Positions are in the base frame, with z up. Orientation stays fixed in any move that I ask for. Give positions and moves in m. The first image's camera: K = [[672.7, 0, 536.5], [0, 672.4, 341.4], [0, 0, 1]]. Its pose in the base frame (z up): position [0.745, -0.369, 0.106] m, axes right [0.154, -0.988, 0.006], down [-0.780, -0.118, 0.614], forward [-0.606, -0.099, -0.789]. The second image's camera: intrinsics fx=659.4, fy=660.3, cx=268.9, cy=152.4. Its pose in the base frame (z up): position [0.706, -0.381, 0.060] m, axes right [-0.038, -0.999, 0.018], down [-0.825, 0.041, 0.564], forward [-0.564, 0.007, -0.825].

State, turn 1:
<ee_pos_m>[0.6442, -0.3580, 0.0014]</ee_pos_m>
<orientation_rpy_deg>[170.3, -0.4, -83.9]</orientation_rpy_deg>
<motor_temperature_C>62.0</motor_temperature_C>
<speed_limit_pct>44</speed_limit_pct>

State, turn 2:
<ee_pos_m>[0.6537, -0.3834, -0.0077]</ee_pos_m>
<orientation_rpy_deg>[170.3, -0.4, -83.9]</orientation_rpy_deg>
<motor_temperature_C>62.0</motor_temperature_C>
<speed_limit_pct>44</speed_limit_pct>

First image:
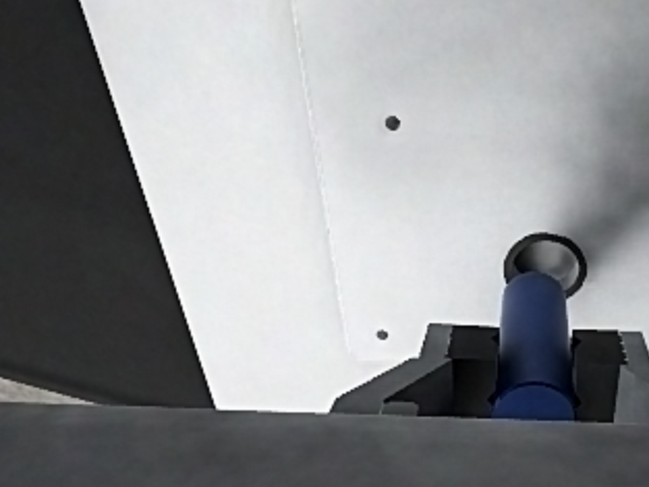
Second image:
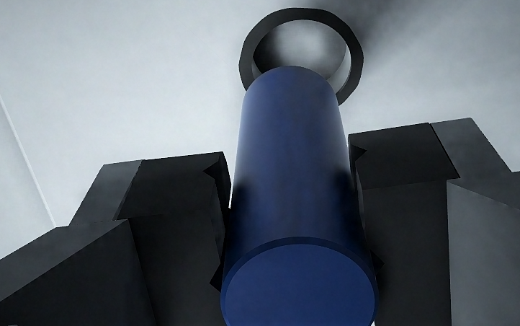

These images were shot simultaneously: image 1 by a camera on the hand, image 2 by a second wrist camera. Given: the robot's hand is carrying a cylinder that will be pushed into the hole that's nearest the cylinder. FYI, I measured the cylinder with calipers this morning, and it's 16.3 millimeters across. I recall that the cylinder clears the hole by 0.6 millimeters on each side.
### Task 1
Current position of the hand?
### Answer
[0.6537, -0.3834, -0.0077]
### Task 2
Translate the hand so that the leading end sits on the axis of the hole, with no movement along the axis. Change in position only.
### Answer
[0.0034, -0.0025, 0.0000]
